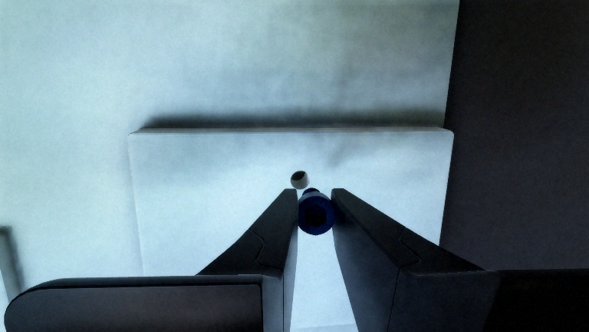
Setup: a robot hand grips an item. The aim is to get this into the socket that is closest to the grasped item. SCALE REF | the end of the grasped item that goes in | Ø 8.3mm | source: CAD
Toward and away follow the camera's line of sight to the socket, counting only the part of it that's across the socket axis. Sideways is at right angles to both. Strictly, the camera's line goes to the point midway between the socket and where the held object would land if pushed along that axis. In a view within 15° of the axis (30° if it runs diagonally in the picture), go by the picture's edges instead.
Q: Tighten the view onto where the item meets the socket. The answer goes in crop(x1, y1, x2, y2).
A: crop(280, 140, 380, 240)
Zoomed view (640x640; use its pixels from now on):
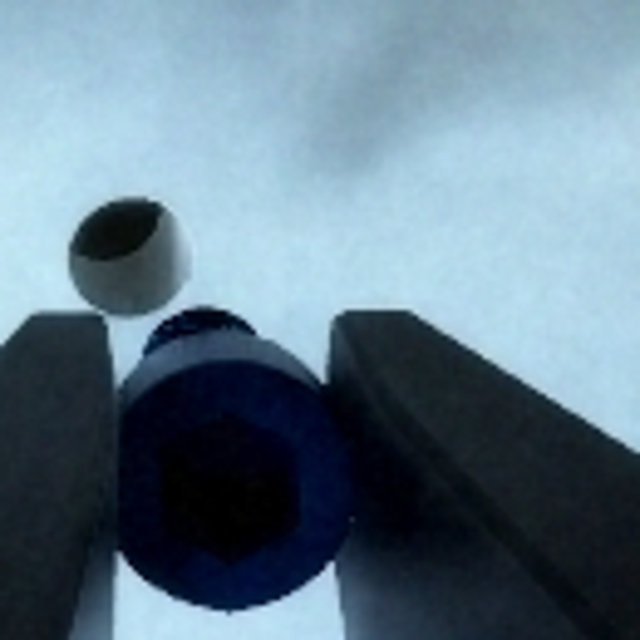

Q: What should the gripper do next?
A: Tilt the item's tail end 3° right and 11° away from the camera, pivoting on its leading end. Move the item 1.0 mm left and 1.7 mm toward the camera. Then push it straight in.

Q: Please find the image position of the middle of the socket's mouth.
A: (130, 258)

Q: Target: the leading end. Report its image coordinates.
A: (203, 369)

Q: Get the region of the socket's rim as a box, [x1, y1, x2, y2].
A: [69, 199, 191, 316]

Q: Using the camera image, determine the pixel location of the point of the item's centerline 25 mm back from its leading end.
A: (225, 471)

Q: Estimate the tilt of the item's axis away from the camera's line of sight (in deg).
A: 12°

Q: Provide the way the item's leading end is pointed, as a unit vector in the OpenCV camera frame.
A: [0.01, -0.11, 0.99]

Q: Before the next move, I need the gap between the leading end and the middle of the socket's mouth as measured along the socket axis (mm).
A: 20.7 mm

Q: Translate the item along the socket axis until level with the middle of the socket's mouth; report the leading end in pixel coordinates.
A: (153, 272)
